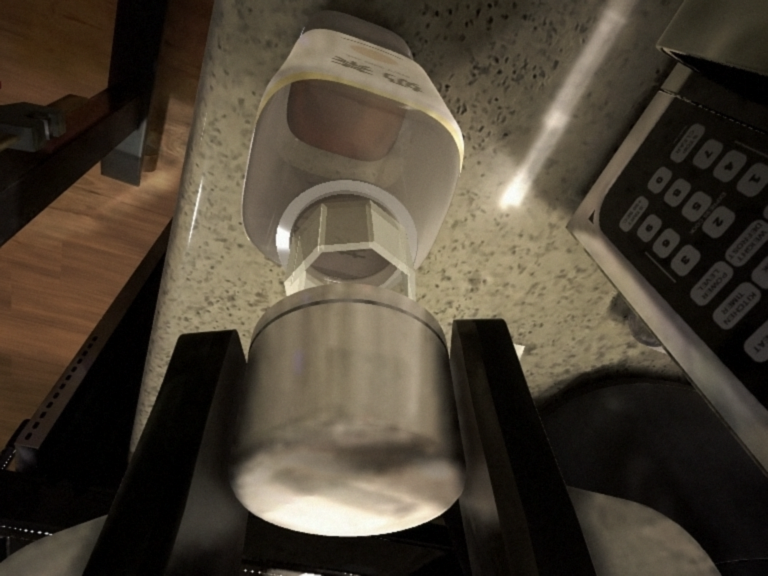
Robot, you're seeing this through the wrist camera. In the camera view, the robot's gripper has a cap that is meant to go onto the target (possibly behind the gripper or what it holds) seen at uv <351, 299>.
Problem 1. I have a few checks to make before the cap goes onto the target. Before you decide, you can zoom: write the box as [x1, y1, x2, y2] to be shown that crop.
[120, 146, 550, 576]
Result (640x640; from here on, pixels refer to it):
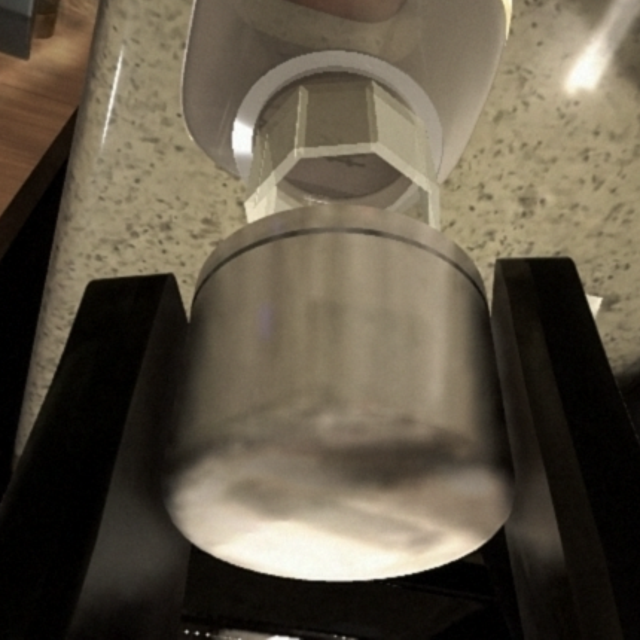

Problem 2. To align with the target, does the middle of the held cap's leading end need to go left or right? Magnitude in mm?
0 mm

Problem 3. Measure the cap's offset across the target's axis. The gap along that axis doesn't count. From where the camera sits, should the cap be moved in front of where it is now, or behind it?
behind

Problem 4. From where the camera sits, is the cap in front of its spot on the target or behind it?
in front

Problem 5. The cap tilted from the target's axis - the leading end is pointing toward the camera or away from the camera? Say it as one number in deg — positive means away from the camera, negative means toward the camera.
-9

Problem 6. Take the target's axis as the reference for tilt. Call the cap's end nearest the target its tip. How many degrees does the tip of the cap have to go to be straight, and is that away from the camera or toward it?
9°, away from the camera
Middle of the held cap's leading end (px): (342, 308)
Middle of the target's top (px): (344, 228)
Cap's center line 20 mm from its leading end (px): (340, 486)
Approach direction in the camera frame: [-0.06, -0.56, 0.83]
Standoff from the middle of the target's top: 18 mm
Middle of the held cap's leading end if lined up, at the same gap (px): (345, 325)
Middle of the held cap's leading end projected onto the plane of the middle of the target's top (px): (341, 213)
